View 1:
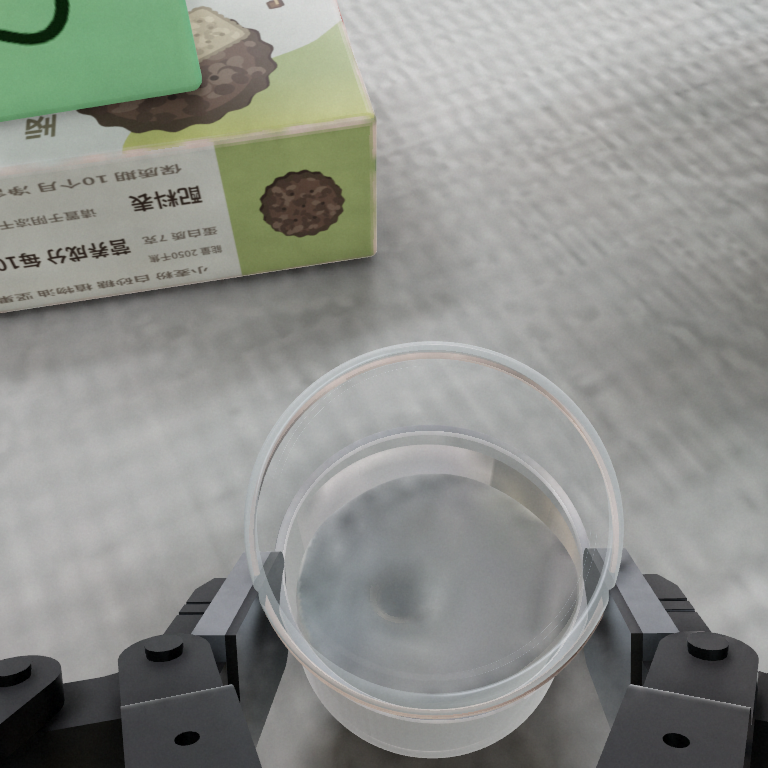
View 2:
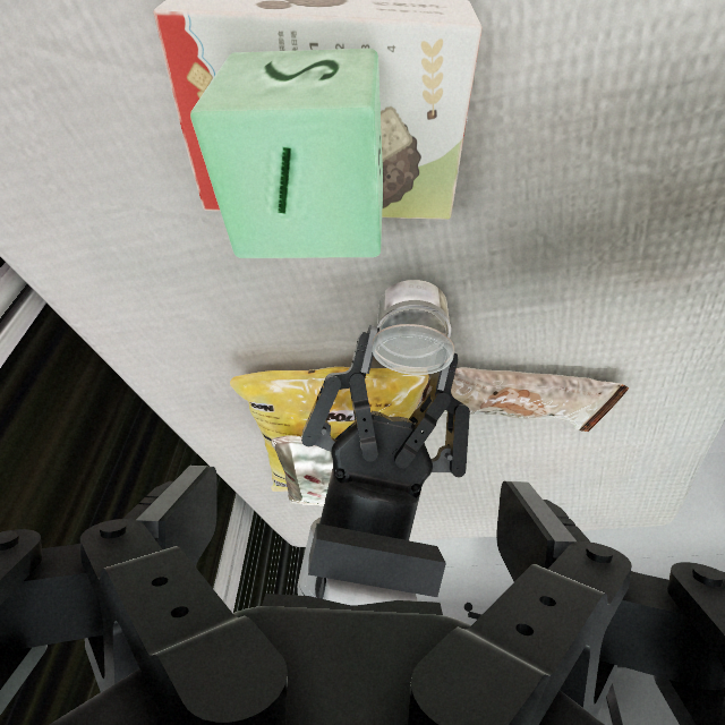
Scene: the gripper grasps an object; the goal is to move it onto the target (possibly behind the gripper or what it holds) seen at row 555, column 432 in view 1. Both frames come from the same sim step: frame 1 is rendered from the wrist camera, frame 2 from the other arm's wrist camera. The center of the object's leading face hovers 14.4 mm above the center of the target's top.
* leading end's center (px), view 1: (431, 520)
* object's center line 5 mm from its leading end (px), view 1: (430, 512)
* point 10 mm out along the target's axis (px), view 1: (434, 530)
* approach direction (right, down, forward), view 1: [0.02, 0.60, 0.80]
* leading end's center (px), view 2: (413, 347)
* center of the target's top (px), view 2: (413, 333)
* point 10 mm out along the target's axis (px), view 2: (413, 343)
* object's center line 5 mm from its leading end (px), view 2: (412, 352)
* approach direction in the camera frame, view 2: [0.04, -0.75, 0.66]
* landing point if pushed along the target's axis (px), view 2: (412, 334)
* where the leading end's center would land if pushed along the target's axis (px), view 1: (429, 556)

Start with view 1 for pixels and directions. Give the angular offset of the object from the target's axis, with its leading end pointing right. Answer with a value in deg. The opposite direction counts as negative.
2

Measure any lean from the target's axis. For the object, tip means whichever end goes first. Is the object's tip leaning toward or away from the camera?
It's leaning away from the camera.

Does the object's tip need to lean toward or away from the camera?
It needs to lean toward the camera.

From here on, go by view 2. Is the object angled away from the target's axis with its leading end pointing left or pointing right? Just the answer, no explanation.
right

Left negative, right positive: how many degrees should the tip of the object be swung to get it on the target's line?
-7°
